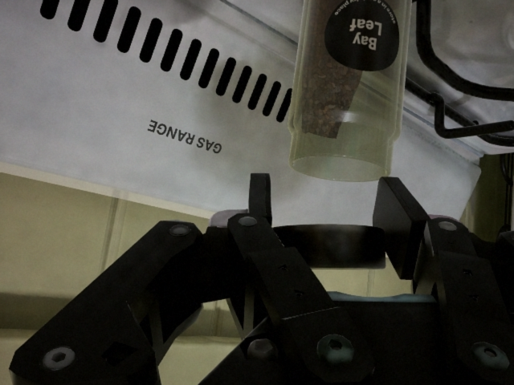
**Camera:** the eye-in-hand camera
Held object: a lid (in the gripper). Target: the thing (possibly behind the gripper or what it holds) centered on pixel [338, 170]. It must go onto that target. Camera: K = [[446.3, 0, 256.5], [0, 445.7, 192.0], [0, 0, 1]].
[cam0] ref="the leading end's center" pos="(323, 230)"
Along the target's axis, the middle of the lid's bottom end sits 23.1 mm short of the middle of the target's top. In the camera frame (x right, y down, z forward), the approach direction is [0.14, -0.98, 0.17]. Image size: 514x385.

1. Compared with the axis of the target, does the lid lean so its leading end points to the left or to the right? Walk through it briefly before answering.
Leading end at (323, 230)
10 mm back along its center line: (323, 257)
If it were straight, that would be at (320, 257)
The difference has a component of 3.6 px to the right
At about 2.77 px/mm, that's 3.6 / 2.77 = 1.3 mm
Its back end leans asin(1.3 / 10) = 7° that way, so its leading end points to the left
Final answer: left
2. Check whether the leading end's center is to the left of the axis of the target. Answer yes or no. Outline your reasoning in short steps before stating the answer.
Leading end at (323, 230), target at (338, 170)
Gap along the axis ≈ 23.1 mm
Pushed straight on, it lands at (330, 169)
Its miss has a component of 8.5 px to the left
Scale that way ≈ 2.69 px/mm
Offset = 8.5 / 2.69 = 3.2 mm
Final answer: yes
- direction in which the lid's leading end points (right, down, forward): [0.01, -0.98, 0.18]
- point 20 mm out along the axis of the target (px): (332, 222)
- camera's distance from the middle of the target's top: 17.1 cm
